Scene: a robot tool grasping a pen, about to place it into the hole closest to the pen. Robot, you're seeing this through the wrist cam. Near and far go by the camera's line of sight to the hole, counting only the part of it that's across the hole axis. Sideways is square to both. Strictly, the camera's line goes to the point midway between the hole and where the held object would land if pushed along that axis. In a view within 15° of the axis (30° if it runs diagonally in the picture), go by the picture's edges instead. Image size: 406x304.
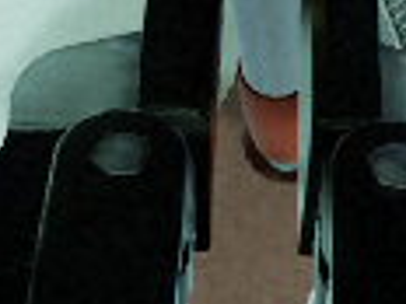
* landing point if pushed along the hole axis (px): [284, 164]
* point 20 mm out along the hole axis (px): [307, 93]
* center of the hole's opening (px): [284, 143]
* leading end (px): [287, 159]

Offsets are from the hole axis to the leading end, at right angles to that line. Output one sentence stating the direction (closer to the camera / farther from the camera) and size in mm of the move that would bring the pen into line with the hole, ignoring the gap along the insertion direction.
Move it 3.6 mm farther from the camera.

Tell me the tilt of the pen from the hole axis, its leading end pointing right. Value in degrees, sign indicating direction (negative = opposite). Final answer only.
7

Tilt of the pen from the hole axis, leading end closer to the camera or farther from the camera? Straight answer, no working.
farther
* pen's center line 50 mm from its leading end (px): [277, 74]
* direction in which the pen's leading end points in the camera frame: [0.04, 0.36, 0.93]
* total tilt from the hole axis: 16 deg
